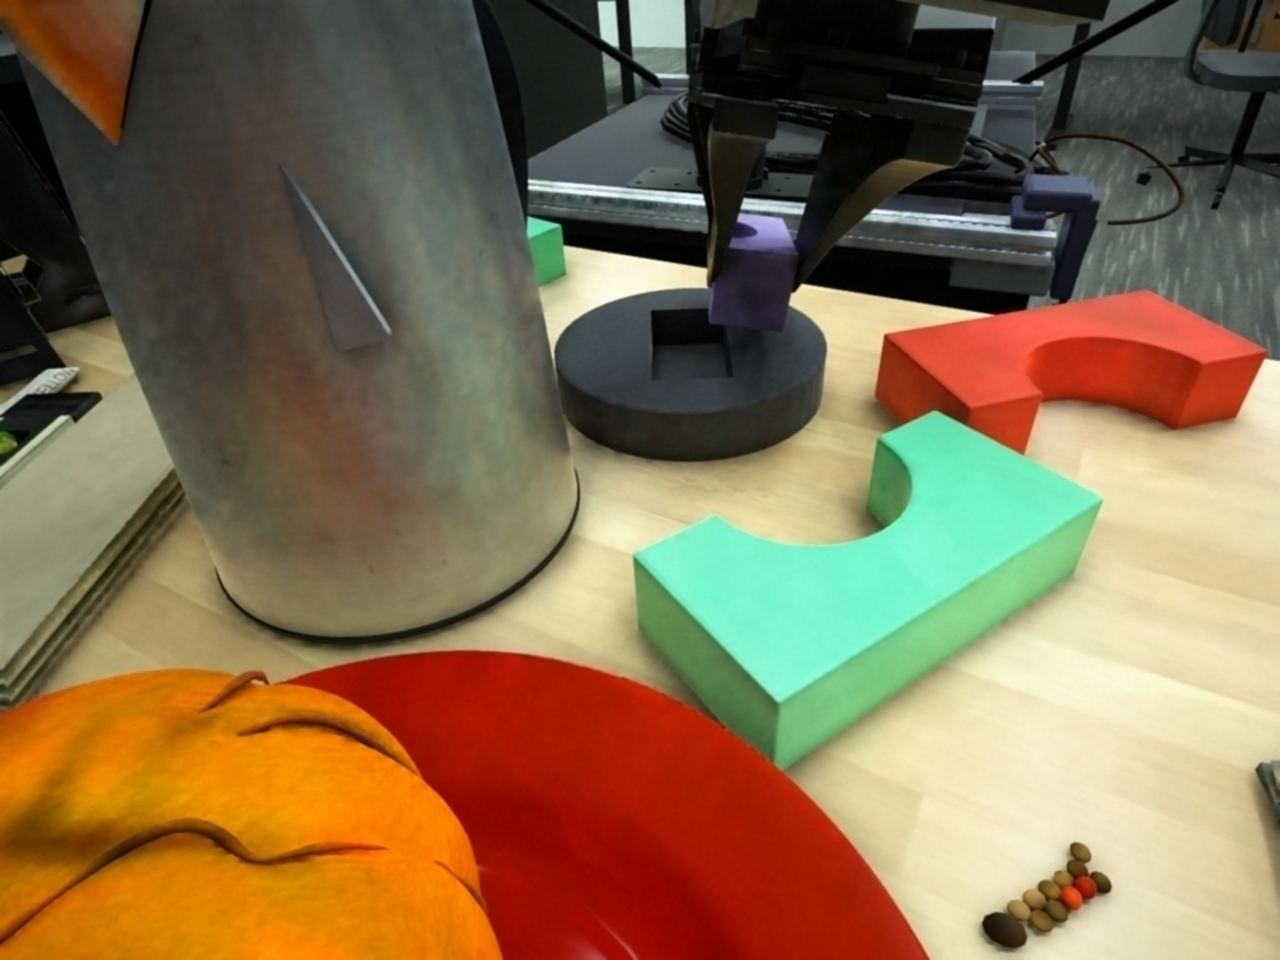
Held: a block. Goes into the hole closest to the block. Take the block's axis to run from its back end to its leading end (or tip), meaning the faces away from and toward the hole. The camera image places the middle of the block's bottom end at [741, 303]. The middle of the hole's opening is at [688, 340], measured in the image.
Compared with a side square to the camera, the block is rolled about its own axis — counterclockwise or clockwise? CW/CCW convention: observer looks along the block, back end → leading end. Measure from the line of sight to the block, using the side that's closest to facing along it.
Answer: Counterclockwise

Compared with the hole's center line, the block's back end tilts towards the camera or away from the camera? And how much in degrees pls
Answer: Away, 6 degrees

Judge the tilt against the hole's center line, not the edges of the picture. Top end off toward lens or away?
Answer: away

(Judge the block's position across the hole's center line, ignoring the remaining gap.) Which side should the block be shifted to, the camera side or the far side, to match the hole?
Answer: The camera side, 13.6 mm.

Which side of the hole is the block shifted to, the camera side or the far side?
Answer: The far side, 13.6 mm.

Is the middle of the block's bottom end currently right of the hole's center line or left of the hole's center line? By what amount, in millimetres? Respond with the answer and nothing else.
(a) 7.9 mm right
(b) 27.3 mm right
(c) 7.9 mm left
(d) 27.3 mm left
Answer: b

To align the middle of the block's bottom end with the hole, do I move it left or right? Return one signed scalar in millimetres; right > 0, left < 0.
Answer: -27.3

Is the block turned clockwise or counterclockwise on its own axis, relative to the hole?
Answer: Clockwise

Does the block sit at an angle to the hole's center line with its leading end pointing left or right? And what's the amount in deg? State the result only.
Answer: Left, 8 degrees

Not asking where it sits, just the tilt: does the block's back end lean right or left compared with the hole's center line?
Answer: Right
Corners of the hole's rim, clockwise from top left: [650, 310], [723, 307], [733, 377], [648, 380]
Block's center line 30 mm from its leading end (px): [751, 245]
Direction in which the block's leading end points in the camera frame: [-0.10, 0.85, 0.52]
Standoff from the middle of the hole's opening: 14.6 mm
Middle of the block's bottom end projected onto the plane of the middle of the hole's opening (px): [740, 328]
